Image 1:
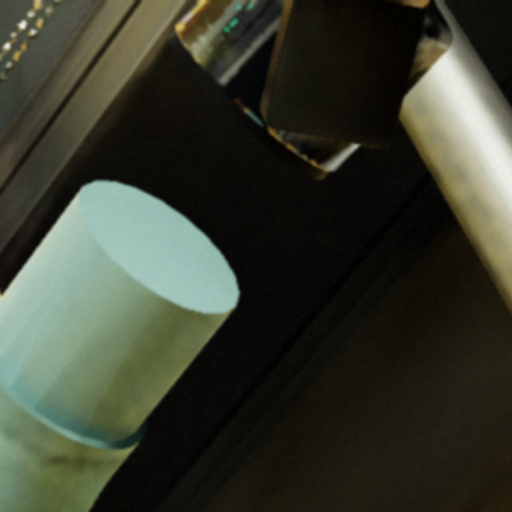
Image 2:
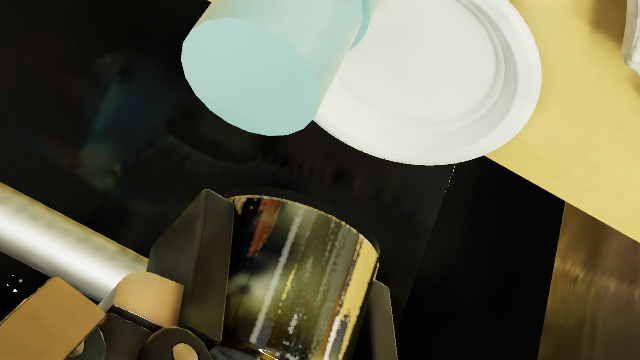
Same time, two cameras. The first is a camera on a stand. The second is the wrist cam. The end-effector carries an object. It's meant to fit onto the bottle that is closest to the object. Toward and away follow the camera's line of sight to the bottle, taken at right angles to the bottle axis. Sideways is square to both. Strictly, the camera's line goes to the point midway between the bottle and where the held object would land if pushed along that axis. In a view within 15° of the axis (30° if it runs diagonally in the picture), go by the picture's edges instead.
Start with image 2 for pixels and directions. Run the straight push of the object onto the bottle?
No. Tilt the object's tail end 5 degrees left and 9 degrees towards the camera, pivoting on its leading end. Move the object 24 mm left and 15 mm towards the camera. Then slide it straight on.
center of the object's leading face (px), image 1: (245, 108)
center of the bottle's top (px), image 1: (160, 245)
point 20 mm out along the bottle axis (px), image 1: (230, 155)
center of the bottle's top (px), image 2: (248, 81)
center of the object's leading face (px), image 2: (299, 229)
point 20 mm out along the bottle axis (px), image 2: (209, 146)
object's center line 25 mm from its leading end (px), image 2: (261, 335)
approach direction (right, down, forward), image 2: [0.33, -0.72, 0.61]
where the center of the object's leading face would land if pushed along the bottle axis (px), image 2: (326, 171)
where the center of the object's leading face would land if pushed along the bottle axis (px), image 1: (187, 184)
